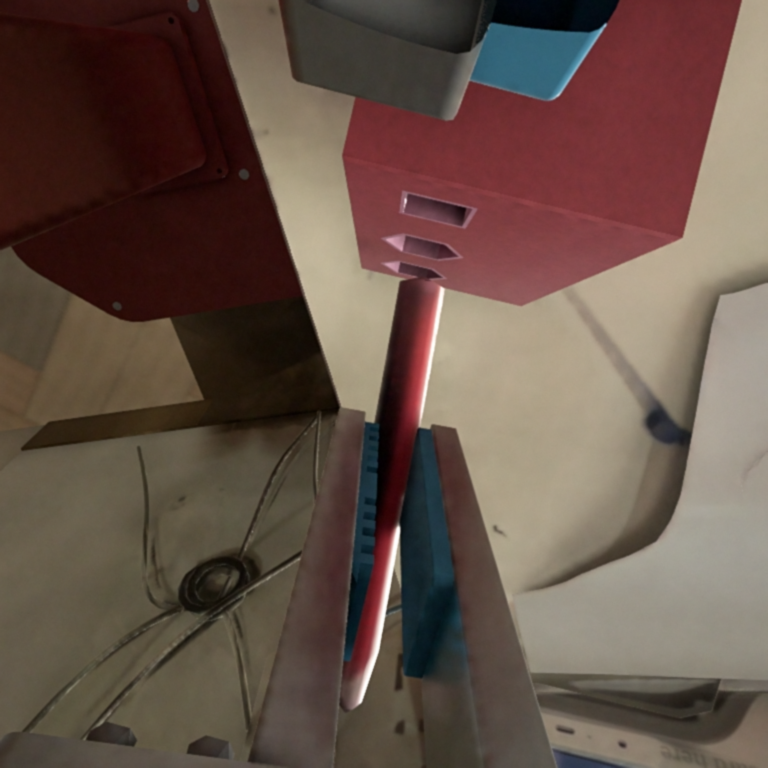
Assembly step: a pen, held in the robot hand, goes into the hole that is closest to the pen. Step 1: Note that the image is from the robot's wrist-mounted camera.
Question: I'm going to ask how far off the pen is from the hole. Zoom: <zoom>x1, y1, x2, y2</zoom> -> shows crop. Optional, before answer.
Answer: <zoom>270, 150, 560, 440</zoom>
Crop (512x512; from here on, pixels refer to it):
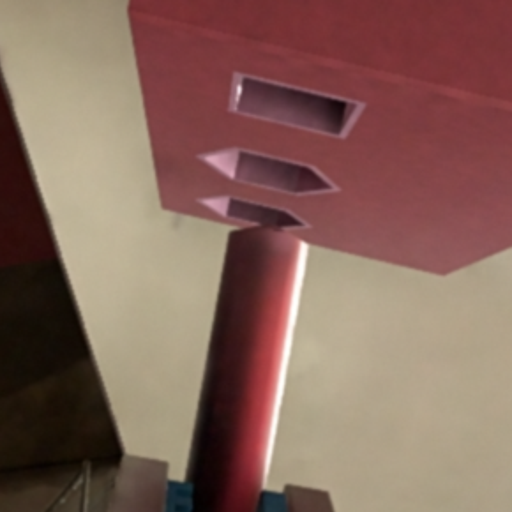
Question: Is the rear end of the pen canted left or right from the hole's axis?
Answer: right
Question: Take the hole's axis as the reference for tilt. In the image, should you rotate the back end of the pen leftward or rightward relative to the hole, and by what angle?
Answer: Leftward, 3°
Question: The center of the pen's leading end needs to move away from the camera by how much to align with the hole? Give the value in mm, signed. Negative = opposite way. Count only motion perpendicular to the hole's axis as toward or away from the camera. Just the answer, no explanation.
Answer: -5.9
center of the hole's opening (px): (268, 173)
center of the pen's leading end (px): (271, 222)
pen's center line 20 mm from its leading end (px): (244, 375)
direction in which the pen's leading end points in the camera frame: [0.18, -0.98, 0.02]
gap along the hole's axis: 4.8 mm
